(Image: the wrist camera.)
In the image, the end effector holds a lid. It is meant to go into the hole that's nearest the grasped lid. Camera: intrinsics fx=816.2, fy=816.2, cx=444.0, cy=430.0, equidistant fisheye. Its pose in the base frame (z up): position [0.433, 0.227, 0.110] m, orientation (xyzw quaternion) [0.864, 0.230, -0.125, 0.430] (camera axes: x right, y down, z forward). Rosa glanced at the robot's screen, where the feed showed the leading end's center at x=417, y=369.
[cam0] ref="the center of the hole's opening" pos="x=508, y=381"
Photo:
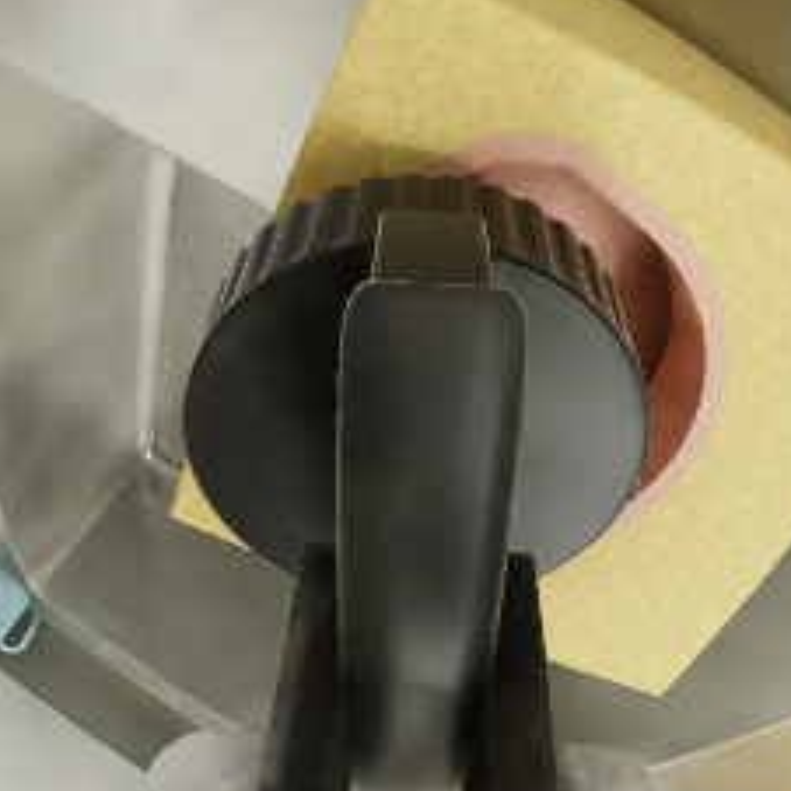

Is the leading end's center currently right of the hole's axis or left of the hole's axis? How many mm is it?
15.4 mm left

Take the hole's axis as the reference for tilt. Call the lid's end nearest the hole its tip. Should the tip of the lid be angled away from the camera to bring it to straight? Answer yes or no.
yes

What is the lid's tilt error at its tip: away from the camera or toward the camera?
The tip is off by 9.4° toward the camera.

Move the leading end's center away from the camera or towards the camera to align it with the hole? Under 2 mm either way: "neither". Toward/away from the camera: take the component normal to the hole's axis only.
away

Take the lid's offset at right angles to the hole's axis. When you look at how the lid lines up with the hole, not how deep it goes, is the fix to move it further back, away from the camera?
Yes

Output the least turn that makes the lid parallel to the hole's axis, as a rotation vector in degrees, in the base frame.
[-7, -5, 4]

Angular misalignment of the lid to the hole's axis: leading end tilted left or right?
left

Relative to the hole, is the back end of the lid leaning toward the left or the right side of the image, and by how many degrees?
Toward the right side, 2.9 degrees

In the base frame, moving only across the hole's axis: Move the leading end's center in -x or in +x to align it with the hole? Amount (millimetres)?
15.6 mm +x

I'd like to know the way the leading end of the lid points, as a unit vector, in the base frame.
[-0.34, -0.29, -0.90]

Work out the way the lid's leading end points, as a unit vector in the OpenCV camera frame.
[-0.01, -0.63, 0.77]

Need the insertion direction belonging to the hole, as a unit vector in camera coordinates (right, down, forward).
[0.04, -0.50, 0.87]

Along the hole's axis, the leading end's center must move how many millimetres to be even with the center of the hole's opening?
6.9 mm

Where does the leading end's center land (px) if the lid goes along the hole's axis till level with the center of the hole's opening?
x=420, y=352

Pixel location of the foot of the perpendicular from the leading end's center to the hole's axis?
x=510, y=400

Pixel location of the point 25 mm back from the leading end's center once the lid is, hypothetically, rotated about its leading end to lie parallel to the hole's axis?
x=404, y=449
